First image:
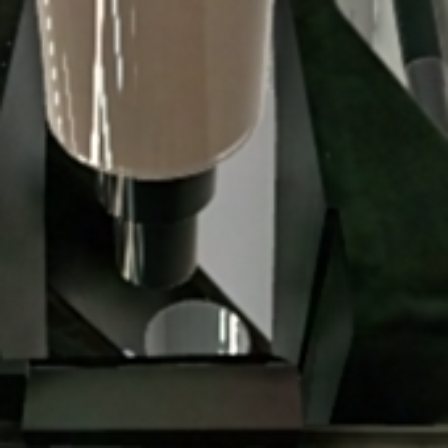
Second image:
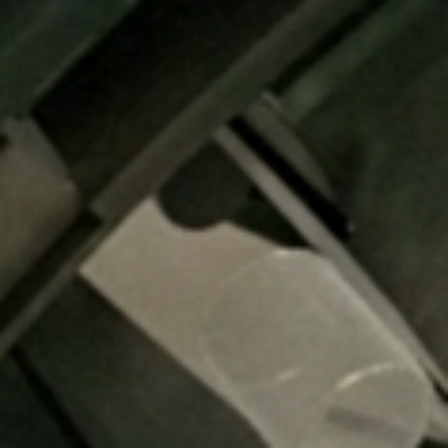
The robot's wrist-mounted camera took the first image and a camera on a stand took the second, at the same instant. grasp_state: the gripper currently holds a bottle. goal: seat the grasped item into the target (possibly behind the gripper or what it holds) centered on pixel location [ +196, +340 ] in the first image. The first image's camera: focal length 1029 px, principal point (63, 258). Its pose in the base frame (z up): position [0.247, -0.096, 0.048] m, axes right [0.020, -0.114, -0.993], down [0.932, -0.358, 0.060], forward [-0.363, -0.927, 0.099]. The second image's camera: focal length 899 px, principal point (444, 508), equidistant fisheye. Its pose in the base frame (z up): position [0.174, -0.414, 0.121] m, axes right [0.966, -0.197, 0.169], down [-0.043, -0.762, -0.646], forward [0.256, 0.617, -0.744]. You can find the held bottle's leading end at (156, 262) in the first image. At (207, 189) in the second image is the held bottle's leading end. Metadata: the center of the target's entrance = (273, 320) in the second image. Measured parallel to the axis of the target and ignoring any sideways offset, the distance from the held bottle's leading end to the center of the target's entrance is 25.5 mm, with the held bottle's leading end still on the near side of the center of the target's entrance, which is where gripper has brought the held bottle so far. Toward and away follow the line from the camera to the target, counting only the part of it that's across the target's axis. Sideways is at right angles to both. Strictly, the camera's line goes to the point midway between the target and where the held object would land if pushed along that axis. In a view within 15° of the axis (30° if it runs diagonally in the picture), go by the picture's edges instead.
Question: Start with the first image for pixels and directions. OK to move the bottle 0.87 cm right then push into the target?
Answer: Yes. It's already straight, so go ahead.
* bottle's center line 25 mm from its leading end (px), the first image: (155, 167)
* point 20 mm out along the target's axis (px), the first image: (199, 278)
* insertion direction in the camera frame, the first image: [0.06, 0.69, 0.72]
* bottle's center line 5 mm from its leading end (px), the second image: (195, 176)
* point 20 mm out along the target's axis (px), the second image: (218, 254)
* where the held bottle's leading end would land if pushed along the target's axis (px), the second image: (277, 267)
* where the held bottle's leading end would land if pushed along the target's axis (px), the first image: (156, 342)
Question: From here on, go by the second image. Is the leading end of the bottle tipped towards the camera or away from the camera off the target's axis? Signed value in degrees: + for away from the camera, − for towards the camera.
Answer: 1.1
